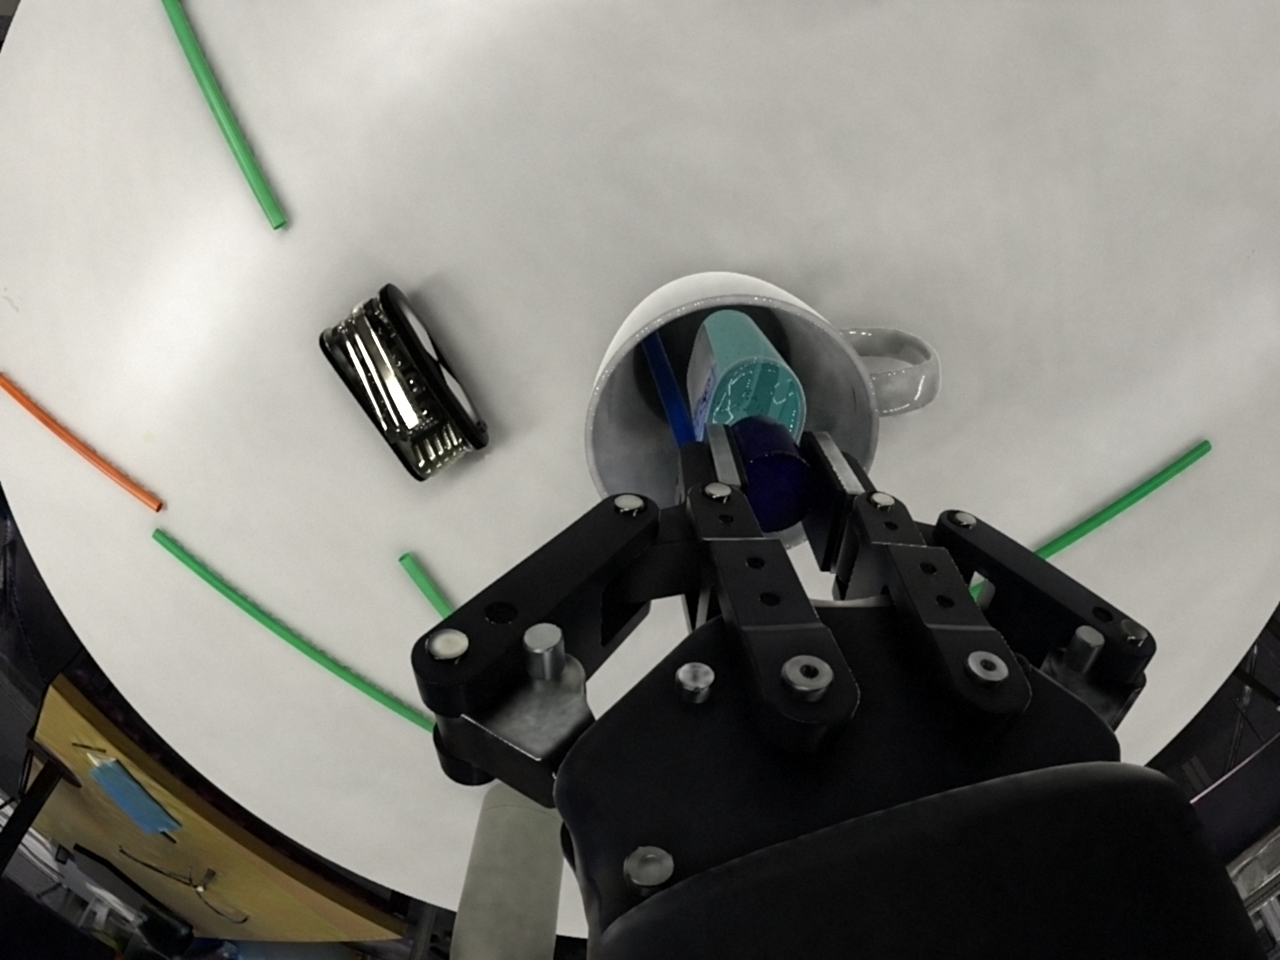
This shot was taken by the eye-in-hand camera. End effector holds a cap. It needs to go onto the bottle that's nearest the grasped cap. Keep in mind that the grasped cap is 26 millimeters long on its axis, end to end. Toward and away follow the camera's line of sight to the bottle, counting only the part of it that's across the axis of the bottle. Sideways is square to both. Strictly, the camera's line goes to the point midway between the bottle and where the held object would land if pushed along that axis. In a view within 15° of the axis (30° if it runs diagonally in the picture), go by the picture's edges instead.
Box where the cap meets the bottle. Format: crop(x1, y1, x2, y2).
crop(670, 320, 860, 510)
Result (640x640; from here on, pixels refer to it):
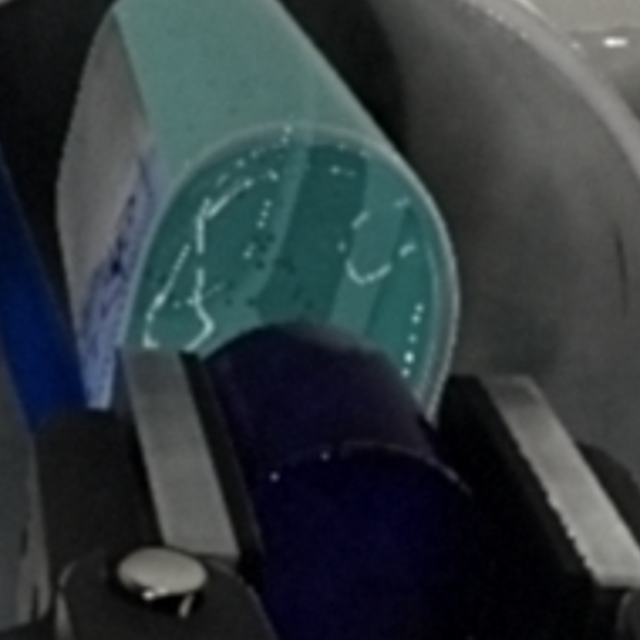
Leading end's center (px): (290,441)
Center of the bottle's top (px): (289,420)
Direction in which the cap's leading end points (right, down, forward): [0.01, -0.46, 0.89]
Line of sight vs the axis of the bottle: 25.8°
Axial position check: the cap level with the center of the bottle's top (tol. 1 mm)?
No
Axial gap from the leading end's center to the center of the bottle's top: 12.5 mm
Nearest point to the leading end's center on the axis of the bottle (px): (311,479)
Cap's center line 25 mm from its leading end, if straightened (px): (339,582)
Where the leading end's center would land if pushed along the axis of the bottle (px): (270,383)
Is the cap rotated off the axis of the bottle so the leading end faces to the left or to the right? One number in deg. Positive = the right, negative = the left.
-0.8
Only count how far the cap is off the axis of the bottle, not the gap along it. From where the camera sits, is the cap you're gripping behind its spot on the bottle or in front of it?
In front
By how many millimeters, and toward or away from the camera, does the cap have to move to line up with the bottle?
4.1 mm away from the camera.
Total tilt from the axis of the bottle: 0.8°
